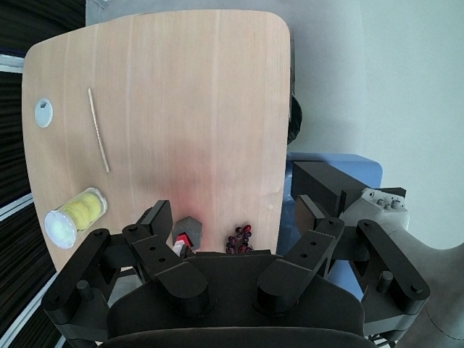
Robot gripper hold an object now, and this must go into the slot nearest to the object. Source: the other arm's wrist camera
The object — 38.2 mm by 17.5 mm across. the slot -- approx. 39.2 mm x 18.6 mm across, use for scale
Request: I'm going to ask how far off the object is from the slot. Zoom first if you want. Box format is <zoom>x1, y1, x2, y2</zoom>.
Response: <zoom>130, 190, 230, 290</zoom>
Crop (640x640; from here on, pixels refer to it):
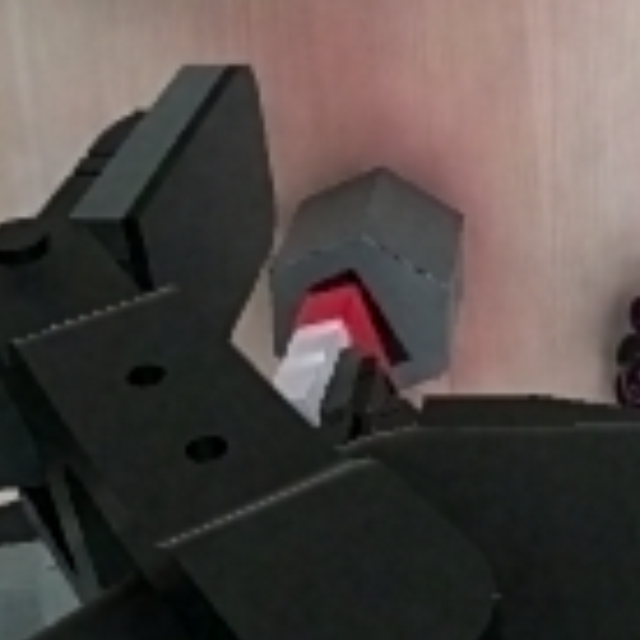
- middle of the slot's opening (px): (359, 323)
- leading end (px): (352, 340)
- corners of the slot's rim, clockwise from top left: (305, 286), (353, 267), (412, 359), (365, 377)
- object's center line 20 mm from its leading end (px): (340, 371)
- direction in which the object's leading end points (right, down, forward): [0.00, -0.20, 0.98]
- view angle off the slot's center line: 34°
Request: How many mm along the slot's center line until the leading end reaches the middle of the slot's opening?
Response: Hard to tell at this size: probably 7 to 56 mm. A closer look would help.
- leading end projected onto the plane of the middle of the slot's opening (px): (360, 316)
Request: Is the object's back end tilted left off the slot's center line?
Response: yes
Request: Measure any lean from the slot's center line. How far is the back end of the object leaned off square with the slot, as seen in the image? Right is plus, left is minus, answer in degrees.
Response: -3°
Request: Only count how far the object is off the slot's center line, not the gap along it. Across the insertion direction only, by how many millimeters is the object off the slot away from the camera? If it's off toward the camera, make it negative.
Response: -3 mm
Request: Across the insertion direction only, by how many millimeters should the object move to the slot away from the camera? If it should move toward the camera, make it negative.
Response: +3 mm
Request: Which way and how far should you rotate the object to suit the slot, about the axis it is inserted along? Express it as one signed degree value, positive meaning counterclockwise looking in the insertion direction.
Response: +8°
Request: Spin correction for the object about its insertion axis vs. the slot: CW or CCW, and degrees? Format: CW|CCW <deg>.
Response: CCW 8
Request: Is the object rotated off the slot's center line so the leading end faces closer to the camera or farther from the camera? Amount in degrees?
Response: 3° farther
